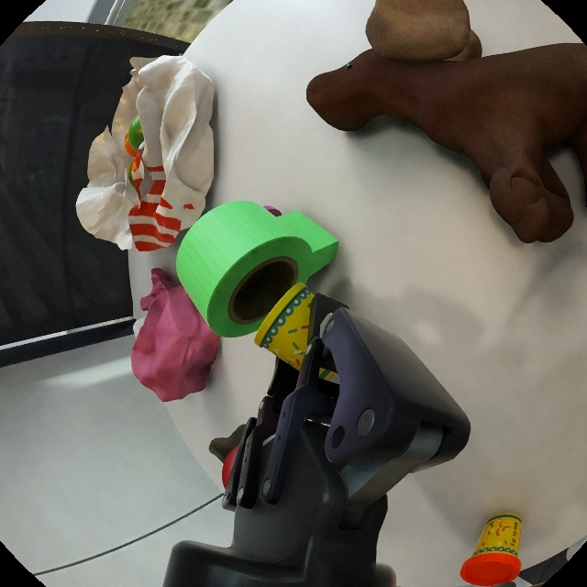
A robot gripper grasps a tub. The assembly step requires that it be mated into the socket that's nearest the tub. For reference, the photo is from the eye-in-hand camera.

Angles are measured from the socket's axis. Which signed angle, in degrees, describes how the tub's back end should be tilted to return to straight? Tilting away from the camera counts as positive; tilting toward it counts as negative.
-16°
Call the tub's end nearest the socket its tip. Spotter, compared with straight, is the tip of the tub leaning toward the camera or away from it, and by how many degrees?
Toward the camera, 16°
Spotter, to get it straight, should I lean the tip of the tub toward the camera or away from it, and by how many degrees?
Away from the camera, 16°
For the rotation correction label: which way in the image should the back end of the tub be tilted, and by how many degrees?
Left, 9°
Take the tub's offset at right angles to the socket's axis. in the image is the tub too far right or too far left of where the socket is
too far left
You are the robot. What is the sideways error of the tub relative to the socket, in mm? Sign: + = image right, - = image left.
-3 mm
